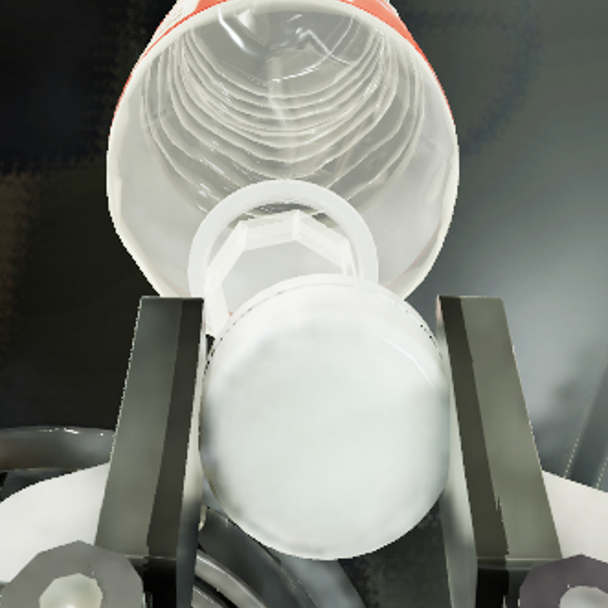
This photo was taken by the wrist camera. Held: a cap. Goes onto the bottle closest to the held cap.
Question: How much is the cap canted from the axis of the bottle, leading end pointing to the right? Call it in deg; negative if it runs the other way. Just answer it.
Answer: 1
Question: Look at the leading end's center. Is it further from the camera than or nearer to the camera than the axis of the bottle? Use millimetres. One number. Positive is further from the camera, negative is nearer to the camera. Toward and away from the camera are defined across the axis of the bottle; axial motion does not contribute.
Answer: -6
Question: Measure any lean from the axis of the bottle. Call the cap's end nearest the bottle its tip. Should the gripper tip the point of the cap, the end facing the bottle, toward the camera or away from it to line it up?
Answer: Toward the camera
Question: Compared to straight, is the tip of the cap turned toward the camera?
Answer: No
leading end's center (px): (324, 391)
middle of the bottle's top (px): (284, 306)
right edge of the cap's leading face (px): (448, 392)
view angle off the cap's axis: 24 degrees
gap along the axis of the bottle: 32 mm
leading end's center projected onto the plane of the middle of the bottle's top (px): (319, 266)
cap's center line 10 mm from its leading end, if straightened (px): (326, 444)
